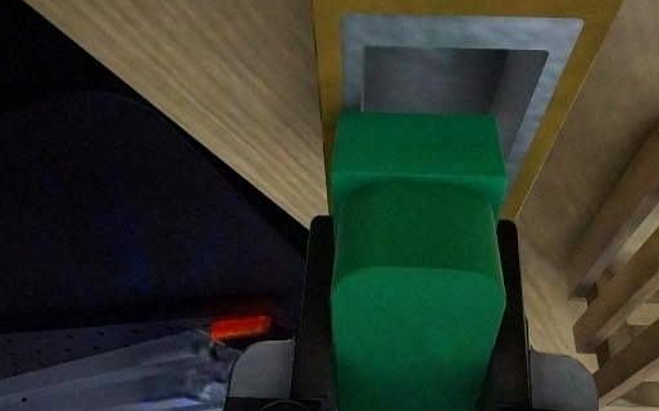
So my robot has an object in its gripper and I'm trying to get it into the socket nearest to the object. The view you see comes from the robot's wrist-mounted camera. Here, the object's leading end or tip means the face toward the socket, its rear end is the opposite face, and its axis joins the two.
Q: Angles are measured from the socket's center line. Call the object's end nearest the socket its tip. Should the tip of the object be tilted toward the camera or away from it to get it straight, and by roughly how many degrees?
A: Toward the camera, 15°
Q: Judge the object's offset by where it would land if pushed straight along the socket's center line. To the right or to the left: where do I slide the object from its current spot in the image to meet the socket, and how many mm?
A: To the right, 6.0 mm
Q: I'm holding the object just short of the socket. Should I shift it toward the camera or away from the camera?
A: I should shift it toward the camera.
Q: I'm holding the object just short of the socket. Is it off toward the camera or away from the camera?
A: It's off away from the camera.
